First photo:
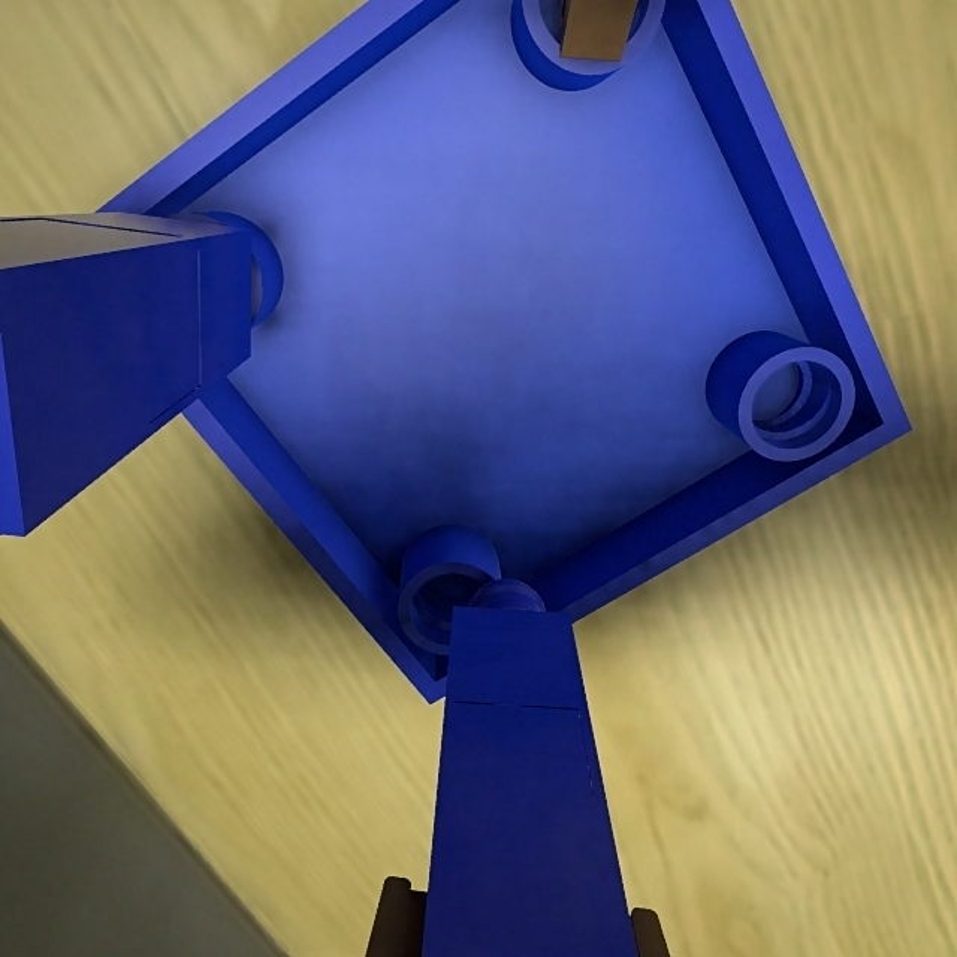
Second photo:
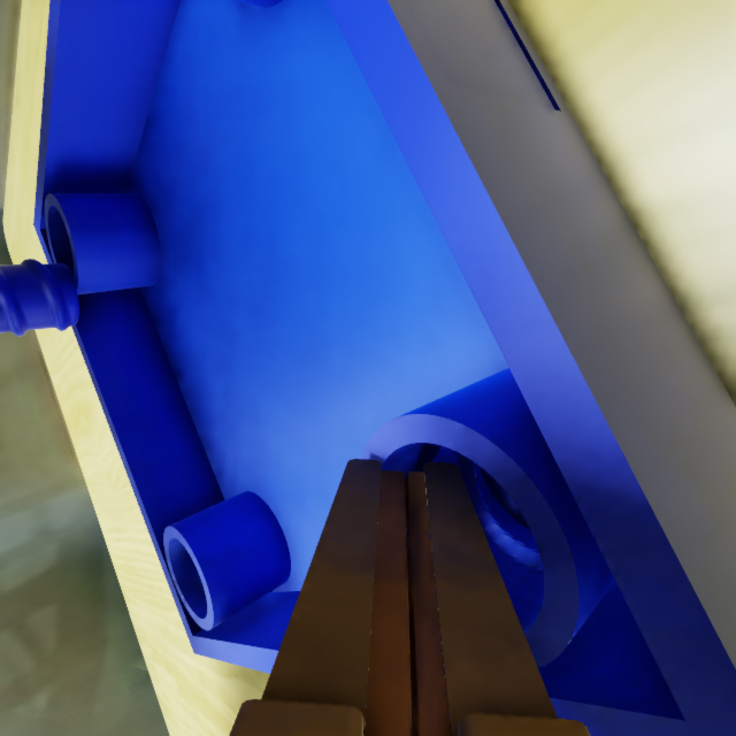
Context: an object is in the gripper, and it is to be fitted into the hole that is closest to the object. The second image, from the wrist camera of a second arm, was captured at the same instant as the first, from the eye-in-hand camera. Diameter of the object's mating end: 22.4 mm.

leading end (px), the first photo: (505, 607)
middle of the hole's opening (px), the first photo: (452, 610)
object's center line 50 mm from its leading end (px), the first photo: (510, 725)
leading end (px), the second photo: (69, 295)
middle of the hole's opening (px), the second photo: (60, 245)
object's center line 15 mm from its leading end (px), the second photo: (14, 298)
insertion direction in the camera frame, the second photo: [0.72, -0.24, 0.65]
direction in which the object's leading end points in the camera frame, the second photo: [0.72, -0.17, 0.68]
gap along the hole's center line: 1 mm
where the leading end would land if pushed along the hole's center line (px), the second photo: (72, 294)
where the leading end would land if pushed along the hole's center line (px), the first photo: (505, 606)
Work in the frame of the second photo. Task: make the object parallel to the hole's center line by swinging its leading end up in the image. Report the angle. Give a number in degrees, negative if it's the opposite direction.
+4
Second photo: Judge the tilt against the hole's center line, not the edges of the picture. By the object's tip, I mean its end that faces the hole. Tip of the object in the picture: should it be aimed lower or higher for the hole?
higher
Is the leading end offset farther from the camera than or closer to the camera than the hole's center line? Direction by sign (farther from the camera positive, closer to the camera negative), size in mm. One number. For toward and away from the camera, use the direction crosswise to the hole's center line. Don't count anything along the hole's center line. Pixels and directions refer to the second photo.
0
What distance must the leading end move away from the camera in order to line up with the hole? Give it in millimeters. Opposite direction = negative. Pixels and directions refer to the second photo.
0
